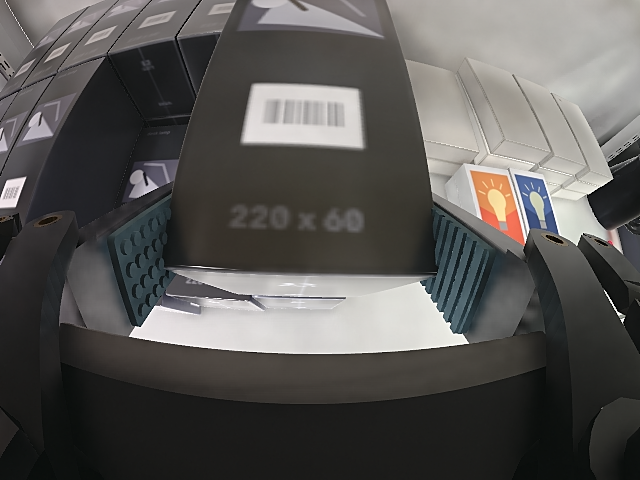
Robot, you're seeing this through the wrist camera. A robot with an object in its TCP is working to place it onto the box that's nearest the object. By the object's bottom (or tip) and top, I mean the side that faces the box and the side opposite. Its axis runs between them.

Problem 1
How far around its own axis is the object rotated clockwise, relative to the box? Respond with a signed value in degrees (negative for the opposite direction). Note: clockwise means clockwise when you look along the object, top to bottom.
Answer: 0
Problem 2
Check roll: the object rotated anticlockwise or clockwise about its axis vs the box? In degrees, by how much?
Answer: 0°
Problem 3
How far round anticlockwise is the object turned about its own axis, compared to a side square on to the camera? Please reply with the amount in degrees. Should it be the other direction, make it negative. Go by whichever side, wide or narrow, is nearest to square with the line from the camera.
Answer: 1
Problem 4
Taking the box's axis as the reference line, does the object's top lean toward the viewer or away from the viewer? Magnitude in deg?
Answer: 4° toward
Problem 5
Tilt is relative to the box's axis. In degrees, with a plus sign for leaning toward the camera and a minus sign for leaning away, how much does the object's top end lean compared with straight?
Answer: +4°
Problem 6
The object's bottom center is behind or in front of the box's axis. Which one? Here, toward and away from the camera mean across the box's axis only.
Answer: In front
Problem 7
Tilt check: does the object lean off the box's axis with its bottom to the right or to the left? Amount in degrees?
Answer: 1° left
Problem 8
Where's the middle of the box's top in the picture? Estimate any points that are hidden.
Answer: (302,190)
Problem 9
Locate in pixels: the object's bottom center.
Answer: (302,156)
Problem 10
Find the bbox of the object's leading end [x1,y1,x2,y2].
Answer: [235, 66, 358, 297]
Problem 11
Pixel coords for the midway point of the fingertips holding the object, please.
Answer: (301,201)
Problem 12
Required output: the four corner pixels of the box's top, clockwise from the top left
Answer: (269,111), (341,114), (346,299), (251,297)
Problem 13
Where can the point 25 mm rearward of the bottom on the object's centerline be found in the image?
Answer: (303,135)
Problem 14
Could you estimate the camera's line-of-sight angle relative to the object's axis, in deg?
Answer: 31
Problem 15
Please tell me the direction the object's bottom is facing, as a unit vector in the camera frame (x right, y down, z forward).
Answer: [-0.09, 0.25, 0.96]
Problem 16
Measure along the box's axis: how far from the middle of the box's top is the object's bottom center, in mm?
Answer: 57.4 mm
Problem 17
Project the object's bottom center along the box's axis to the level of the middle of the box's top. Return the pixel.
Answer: (301,194)
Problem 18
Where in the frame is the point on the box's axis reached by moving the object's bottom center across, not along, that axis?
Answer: (303,151)
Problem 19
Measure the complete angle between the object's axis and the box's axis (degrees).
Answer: 4
